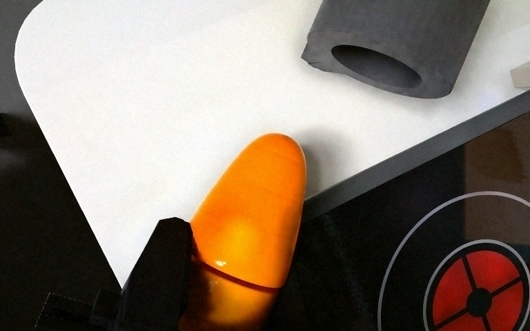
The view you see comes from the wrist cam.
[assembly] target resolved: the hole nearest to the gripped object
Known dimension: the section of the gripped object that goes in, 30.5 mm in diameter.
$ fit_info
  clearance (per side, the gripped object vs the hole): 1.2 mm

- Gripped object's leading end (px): (286, 135)
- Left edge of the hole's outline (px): (331, 49)
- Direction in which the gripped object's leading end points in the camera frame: [0.40, -0.92, 0.01]

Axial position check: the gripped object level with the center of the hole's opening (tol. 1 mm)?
No
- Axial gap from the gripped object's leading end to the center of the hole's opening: 34 mm
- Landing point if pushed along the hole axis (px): (326, 42)

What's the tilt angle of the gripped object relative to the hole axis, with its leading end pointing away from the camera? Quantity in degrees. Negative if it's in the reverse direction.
0

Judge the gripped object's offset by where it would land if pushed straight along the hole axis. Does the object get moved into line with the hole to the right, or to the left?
right

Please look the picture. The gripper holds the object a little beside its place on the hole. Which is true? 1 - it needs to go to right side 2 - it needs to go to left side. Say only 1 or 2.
1

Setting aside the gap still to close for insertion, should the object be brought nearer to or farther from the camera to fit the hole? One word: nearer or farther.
farther
